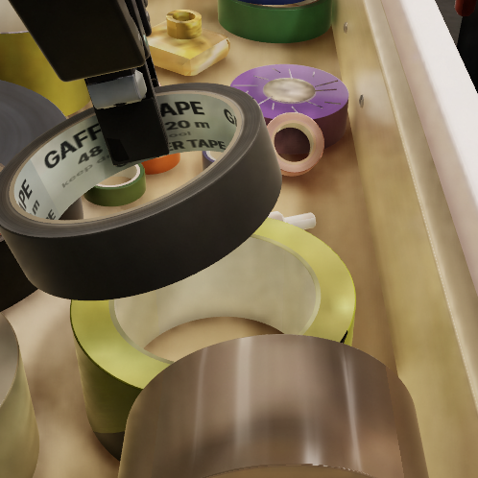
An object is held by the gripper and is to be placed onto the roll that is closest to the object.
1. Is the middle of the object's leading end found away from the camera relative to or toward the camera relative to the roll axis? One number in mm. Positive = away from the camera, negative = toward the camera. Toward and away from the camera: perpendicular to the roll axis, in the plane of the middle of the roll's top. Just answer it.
-3.3
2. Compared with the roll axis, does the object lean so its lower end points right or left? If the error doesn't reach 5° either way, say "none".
right
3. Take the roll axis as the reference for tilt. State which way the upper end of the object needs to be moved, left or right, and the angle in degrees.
Right, 16 degrees
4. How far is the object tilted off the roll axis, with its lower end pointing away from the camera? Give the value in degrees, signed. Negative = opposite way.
-4
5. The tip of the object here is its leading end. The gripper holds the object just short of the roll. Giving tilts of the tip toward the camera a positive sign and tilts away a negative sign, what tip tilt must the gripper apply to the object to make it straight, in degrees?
-4°
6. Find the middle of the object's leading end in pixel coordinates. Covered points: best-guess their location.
(153, 210)
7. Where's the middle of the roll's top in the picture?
(217, 292)
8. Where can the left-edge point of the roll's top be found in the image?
(69, 305)
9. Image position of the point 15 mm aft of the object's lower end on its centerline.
(137, 174)
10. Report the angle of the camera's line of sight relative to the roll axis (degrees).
48
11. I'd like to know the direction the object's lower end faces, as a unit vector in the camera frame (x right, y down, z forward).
[0.21, 0.80, 0.57]
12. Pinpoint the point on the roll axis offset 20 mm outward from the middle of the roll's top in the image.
(215, 252)
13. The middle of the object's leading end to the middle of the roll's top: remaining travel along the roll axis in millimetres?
43.5 mm
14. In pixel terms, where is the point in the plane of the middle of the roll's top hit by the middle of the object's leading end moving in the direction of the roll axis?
(162, 303)
